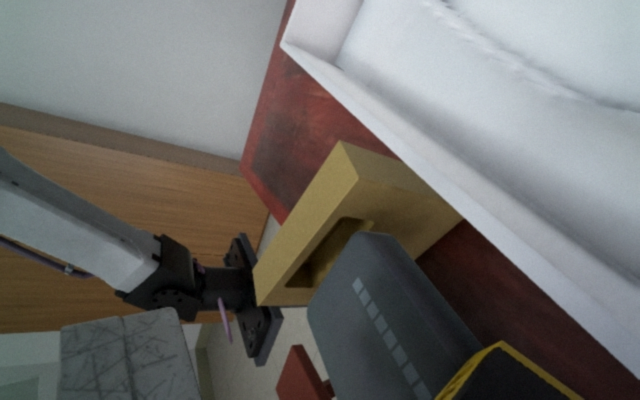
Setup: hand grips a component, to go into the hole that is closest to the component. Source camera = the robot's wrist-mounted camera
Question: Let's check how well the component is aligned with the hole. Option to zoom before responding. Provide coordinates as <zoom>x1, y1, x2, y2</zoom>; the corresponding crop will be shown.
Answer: <zoom>200, 90, 510, 400</zoom>
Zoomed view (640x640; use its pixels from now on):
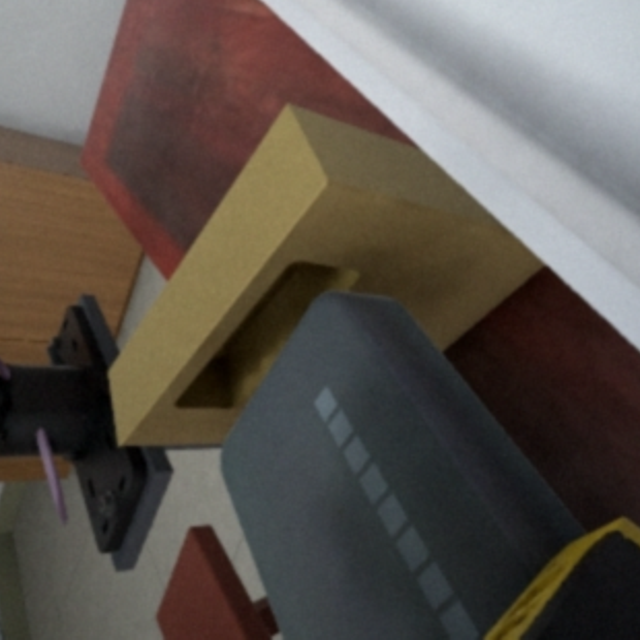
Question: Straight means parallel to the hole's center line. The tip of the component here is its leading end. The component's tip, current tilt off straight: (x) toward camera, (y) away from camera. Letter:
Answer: y
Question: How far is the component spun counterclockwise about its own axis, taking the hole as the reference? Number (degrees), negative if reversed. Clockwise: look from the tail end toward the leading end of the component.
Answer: 1
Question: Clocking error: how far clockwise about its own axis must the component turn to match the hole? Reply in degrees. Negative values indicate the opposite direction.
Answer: 1
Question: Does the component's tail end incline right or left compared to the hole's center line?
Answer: Right
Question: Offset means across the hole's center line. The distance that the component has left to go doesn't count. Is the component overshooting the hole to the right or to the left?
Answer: right
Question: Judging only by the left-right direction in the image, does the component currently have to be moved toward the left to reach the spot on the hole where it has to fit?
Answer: Yes
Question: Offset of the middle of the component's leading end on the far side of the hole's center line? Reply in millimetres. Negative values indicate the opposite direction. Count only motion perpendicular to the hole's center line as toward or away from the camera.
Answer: 3
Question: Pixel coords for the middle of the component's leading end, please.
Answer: [295, 374]
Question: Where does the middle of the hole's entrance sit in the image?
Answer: [260, 345]
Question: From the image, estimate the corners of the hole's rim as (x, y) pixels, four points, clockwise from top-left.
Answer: [292, 259], [364, 272], [236, 408], [170, 407]
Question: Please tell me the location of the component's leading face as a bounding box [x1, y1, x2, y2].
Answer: [216, 286, 381, 446]
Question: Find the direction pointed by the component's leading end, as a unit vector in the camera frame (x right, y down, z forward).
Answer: [-0.36, -0.59, 0.72]
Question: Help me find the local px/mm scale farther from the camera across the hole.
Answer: 1.7
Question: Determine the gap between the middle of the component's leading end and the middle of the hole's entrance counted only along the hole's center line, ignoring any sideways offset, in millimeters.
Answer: 11
